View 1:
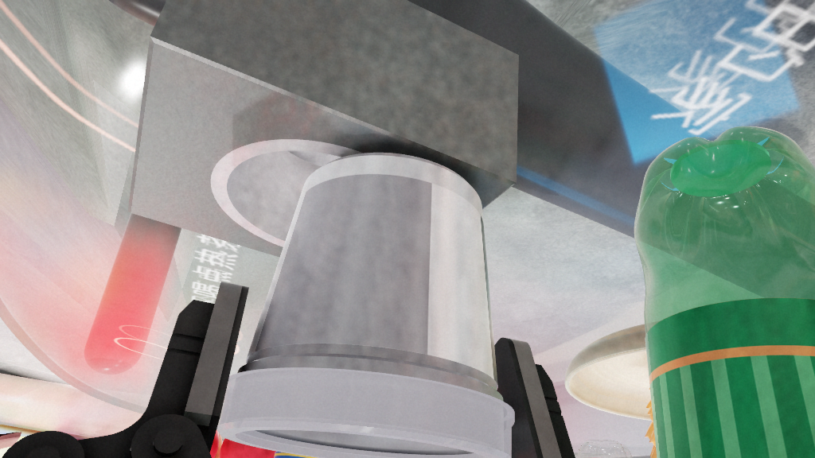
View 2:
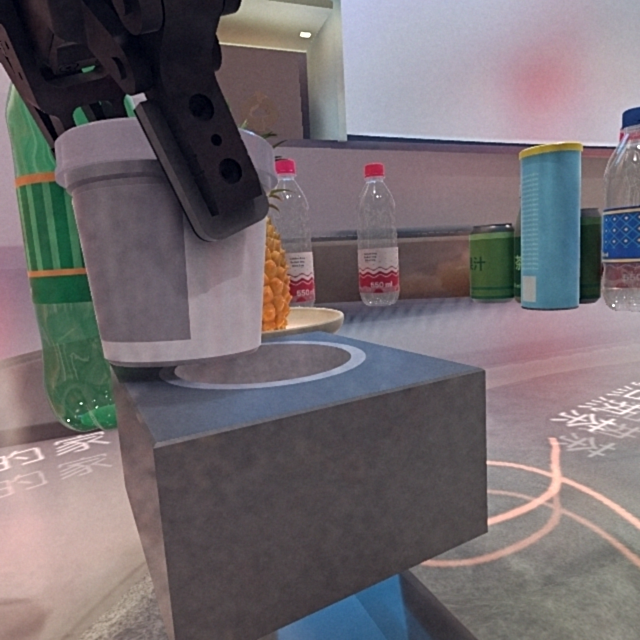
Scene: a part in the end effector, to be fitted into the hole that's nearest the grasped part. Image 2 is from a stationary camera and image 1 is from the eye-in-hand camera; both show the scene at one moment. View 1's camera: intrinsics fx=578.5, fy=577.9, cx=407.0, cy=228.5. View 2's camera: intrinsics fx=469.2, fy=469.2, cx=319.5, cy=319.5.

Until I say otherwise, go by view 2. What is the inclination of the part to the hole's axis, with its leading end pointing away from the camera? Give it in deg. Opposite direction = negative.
-2.8
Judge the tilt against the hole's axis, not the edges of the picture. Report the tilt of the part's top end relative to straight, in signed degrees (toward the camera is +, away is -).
-2.8°
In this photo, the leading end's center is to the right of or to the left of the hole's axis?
Left
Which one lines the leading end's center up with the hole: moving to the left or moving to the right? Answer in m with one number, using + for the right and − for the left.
0.026
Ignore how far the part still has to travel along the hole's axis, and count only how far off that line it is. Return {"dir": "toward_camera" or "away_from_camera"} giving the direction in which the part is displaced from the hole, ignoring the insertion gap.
{"dir": "away_from_camera"}
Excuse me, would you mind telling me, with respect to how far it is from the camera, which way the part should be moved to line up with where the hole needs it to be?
Nearer the camera
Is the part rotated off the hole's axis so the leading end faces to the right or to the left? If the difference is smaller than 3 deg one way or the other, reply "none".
none
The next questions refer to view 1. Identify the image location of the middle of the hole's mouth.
[322, 208]
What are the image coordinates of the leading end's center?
[392, 200]
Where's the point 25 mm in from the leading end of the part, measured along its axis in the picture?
[383, 280]
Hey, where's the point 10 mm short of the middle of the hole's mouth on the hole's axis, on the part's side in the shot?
[316, 236]
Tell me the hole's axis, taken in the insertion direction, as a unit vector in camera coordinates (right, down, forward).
[0.11, -0.86, 0.49]
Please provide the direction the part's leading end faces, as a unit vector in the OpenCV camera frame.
[0.09, -0.89, 0.45]
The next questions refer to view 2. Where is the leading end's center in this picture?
[186, 353]
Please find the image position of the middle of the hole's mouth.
[264, 360]
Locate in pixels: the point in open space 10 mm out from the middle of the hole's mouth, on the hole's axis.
[262, 331]
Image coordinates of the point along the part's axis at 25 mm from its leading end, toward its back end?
[181, 282]
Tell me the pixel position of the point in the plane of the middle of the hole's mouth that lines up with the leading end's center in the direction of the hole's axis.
[187, 363]
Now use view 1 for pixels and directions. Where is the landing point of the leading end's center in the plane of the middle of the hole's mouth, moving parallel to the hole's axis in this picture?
[394, 190]
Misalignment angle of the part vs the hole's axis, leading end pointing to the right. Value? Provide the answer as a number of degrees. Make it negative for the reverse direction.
-1.6
